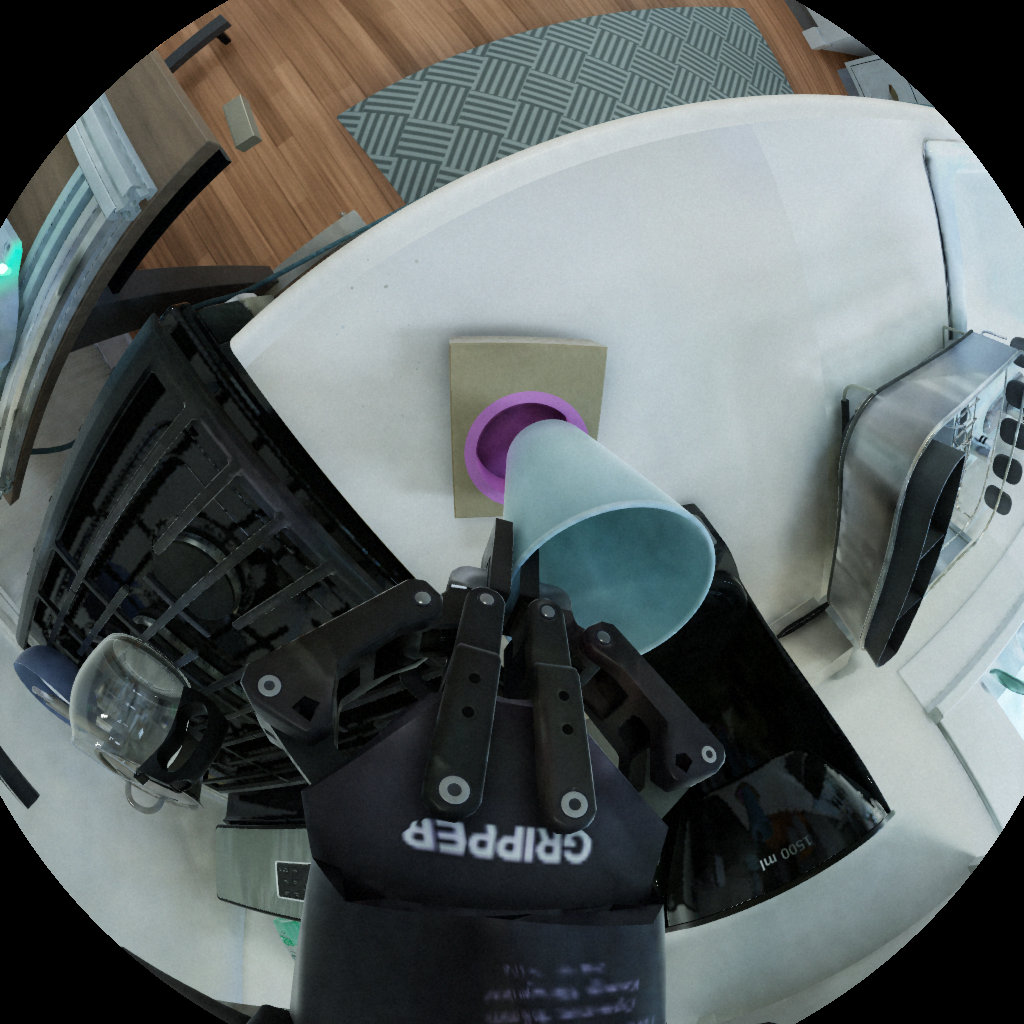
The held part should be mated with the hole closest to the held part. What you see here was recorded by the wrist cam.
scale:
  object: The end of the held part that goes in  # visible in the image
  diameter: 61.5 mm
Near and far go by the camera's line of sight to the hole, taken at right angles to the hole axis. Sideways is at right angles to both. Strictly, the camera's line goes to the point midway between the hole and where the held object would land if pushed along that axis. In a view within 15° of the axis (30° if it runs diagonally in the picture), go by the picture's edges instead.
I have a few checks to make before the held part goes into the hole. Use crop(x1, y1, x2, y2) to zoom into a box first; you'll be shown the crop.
crop(360, 360, 710, 710)
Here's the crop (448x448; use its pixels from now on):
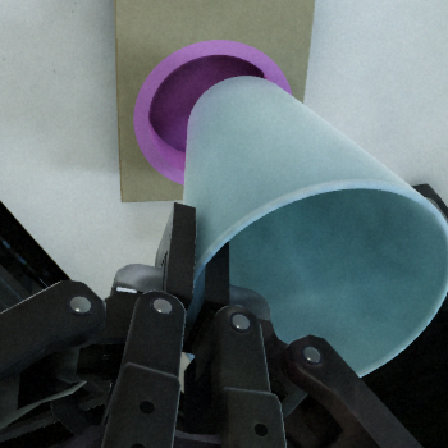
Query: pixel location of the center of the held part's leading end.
(241, 126)
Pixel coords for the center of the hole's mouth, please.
(215, 118)
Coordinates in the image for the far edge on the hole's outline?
(240, 170)
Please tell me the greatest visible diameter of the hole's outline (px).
133 px
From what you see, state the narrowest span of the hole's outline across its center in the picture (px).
120 px
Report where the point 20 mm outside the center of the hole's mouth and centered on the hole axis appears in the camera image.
(222, 135)
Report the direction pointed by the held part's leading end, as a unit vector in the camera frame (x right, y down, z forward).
[-0.12, -0.53, 0.84]
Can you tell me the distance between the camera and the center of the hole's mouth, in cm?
25.9 cm
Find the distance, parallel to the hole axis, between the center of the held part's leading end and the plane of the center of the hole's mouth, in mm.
2 mm
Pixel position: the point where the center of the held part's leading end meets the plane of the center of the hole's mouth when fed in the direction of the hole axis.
(240, 124)
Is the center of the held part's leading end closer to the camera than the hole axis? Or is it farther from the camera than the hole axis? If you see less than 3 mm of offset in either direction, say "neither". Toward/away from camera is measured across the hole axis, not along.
Farther
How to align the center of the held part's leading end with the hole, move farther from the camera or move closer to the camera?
Closer
